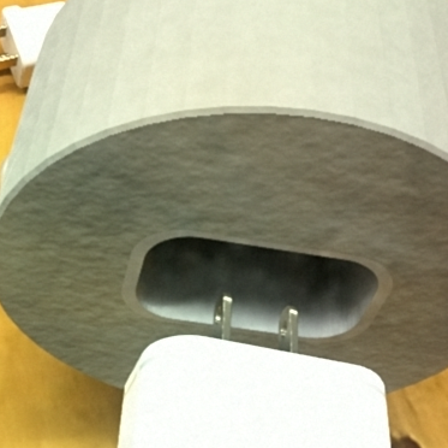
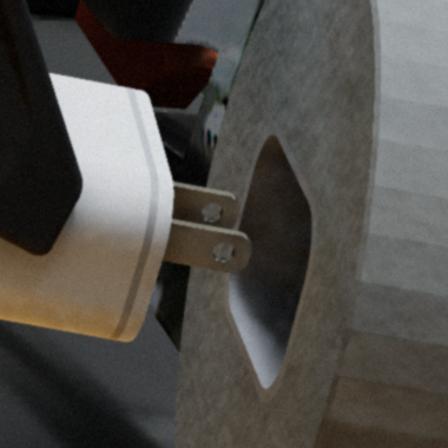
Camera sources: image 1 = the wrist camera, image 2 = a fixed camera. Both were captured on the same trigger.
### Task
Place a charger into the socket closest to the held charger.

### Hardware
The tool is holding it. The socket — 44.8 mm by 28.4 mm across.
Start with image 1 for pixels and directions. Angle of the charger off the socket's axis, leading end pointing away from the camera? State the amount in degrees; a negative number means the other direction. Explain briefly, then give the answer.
Leading end at (255, 303)
20 mm back along its center line: (254, 410)
If it were straight, that would be at (253, 410)
The difference has a component of 0.5 px nearer to the camera
At about 2.74 px/mm, that's 0.5 / 2.74 = 0.2 mm
Its tail end leans asin(0.2 / 20) = 1° that way, so its leading end points further from the camera
=> 1
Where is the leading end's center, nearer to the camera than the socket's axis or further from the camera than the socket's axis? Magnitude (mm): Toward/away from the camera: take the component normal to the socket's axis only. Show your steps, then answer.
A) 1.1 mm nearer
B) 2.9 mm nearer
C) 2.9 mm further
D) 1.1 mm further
Image 1: leading end at (255, 303), socket at (256, 290)
Image 2: leading end at (243, 234), socket at (269, 259)
Let g be the gap along the axis, d the offset away from image 1's camera, and s the offset to the right in image 1
s ≈ 0.0 mm
In image 1 it looks 2.3 mm out along the axis: 0.85 g + 0.52 d = 2.3
In image 2 it looks -2.9 mm across the axis (down is positive): 0.99 d + 0.12 s = -2.9
Solving: g = 4.5 mm, d = -2.9 mm
=> B
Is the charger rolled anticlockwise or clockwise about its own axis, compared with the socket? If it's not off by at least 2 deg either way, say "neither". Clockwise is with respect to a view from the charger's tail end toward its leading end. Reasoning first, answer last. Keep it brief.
Across its leading end, its midline runs from (219, 296) to (291, 310)
Matched to the socket, that would run from (217, 298) to (292, 308)
So it's rolled about 6° clockwise
=> clockwise
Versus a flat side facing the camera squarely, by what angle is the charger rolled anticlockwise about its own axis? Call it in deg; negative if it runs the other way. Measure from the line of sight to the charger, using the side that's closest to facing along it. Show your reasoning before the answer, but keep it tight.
Across its leading end, its midline runs from (219, 296) to (291, 310)
Square to the camera, that would run from (217, 303) to (293, 303)
So it's rolled about 19° clockwise
=> -19
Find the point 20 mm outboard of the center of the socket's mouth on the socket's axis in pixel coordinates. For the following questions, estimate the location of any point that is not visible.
(253, 392)
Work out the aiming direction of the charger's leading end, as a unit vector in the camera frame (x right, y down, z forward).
[0.00, -0.66, 0.75]
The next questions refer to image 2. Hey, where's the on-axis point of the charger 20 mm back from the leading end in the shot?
(112, 210)
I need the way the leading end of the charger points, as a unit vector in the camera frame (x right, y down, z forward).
[0.97, 0.18, 0.16]
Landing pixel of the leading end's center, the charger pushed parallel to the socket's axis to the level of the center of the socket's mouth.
(273, 240)
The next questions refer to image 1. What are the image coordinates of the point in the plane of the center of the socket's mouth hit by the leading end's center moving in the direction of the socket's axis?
(255, 282)
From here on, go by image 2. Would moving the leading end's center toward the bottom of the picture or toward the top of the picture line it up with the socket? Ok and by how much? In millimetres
down, 2.9 mm
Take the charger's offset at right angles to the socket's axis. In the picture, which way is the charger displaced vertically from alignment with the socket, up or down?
Up
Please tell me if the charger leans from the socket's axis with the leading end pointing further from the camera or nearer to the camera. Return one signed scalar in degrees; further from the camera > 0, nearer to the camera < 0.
1
